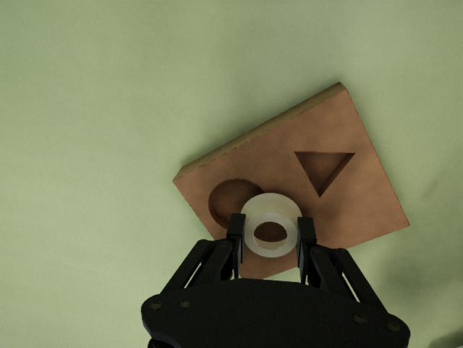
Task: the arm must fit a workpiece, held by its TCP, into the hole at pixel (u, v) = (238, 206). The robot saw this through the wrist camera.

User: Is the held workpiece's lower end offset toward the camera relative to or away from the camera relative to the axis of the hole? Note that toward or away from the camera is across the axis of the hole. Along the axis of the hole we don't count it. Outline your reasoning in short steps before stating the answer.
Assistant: Leading end at [270, 219], hole at [238, 206]
Gap along the axis ≈ 6.4 mm
Pushed straight in, it lands at [271, 213]
Its miss has a component of 2.6 px away from the camera
Scale that way ≈ 1.43 px/mm
Offset = 2.6 / 1.43 = 1.8 mm
Final answer: away
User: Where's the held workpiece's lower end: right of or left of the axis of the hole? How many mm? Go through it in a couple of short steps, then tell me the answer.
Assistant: Leading end at [270, 219], hole at [238, 206]
Gap along the axis ≈ 6.4 mm
Pushed straight in, it lands at [271, 213]
Its miss has a component of 33.2 px right
Scale that way ≈ 1.68 px/mm
Offset = 33.2 / 1.68 = 19.8 mm
Final answer: 19.8 mm right
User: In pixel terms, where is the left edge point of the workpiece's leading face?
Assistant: [240, 215]
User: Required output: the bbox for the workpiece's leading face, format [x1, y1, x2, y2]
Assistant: [240, 192, 302, 244]
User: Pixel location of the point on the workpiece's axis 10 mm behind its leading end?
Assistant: [270, 229]
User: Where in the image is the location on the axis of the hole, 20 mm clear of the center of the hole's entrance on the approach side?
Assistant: [234, 225]
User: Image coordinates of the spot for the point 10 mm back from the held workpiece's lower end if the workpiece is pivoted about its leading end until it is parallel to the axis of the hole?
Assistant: [270, 229]
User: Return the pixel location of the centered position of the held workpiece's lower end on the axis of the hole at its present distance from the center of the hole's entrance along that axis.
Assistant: [237, 212]
